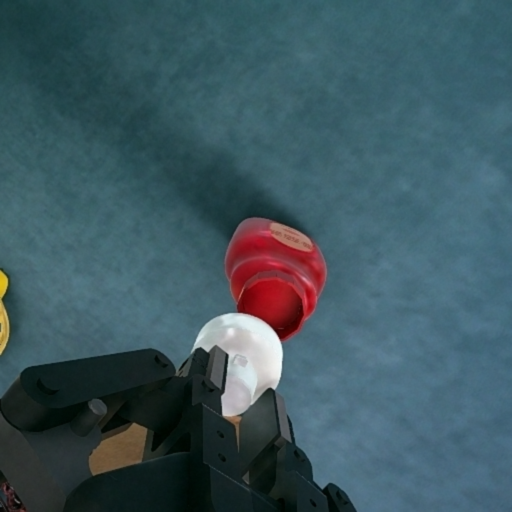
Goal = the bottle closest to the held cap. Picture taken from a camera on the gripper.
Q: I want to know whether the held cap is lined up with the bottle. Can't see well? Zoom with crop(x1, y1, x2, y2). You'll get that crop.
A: crop(110, 210, 300, 400)
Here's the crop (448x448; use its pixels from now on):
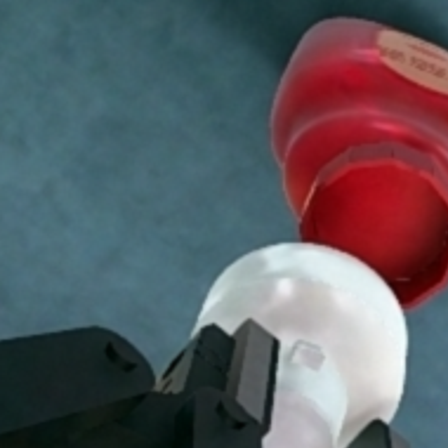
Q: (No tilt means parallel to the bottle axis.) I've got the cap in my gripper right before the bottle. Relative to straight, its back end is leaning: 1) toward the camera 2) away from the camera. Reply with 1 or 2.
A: 2
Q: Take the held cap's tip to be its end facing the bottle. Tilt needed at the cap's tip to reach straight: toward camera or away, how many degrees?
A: Away, 8°
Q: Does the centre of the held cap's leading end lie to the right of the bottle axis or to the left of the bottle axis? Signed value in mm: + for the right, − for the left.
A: -13.3
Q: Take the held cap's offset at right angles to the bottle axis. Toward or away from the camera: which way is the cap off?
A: Away from the camera
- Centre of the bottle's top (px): [381, 237]
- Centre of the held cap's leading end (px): [303, 333]
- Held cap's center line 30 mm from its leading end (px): [281, 426]
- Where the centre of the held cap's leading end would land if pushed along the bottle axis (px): [312, 290]
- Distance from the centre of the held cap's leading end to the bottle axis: 20.0 mm
